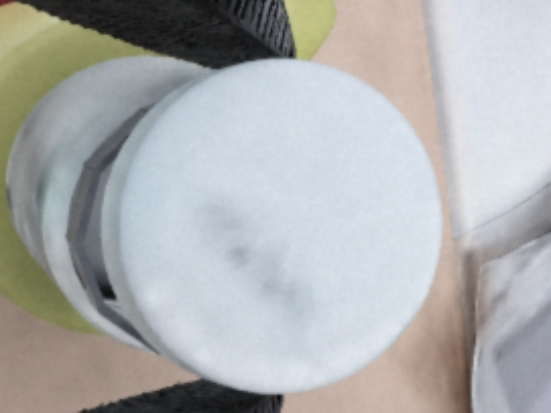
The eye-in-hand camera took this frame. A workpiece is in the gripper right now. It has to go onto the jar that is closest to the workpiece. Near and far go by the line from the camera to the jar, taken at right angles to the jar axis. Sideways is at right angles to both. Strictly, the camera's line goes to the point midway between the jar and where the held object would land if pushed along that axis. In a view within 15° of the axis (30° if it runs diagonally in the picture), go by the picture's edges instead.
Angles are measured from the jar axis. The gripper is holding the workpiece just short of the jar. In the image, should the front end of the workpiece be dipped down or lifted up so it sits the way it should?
up

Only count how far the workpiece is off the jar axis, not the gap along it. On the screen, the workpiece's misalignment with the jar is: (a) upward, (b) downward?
(a) upward

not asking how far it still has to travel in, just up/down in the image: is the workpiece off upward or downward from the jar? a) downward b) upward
b

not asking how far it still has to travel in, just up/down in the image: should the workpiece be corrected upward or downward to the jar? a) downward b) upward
a

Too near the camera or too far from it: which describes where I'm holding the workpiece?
Too far from it.

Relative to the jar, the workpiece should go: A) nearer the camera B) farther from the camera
A
